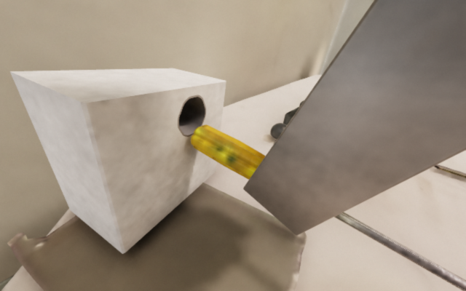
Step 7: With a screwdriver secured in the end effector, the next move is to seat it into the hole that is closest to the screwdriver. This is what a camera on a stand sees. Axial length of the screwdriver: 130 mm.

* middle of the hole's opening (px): (193, 117)
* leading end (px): (198, 135)
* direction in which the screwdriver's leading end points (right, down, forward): [-0.81, -0.43, 0.40]
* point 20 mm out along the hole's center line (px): (232, 130)
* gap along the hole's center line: 2.5 mm
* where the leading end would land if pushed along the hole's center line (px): (193, 133)
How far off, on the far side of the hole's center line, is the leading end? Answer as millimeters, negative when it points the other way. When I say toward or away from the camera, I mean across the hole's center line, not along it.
5.0
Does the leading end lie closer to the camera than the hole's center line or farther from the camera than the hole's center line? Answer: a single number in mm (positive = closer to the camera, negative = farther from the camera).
-5.0
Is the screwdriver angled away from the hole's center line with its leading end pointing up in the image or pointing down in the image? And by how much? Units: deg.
up, 7 degrees
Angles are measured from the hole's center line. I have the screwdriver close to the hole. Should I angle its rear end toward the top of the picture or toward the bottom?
Top
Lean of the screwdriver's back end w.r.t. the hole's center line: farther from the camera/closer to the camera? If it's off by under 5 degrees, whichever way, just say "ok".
ok
